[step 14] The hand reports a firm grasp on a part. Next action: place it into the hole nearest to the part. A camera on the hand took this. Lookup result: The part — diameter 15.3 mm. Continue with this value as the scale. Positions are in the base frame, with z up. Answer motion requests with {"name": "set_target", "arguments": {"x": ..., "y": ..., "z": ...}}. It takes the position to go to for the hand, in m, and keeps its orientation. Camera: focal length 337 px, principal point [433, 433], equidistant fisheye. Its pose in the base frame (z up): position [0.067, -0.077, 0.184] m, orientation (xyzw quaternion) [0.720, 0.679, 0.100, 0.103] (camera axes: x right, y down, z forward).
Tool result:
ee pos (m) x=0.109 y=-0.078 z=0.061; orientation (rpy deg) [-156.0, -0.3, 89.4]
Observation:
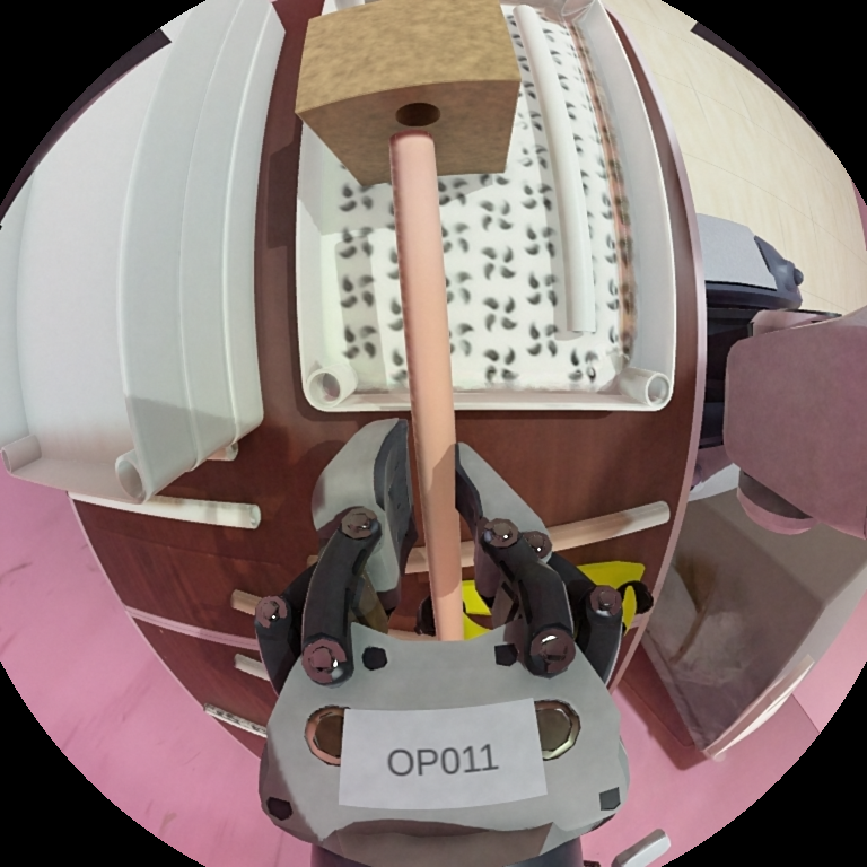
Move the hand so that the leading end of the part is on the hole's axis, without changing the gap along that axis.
{"name": "set_target", "arguments": {"x": 0.109, "y": -0.075, "z": 0.061}}
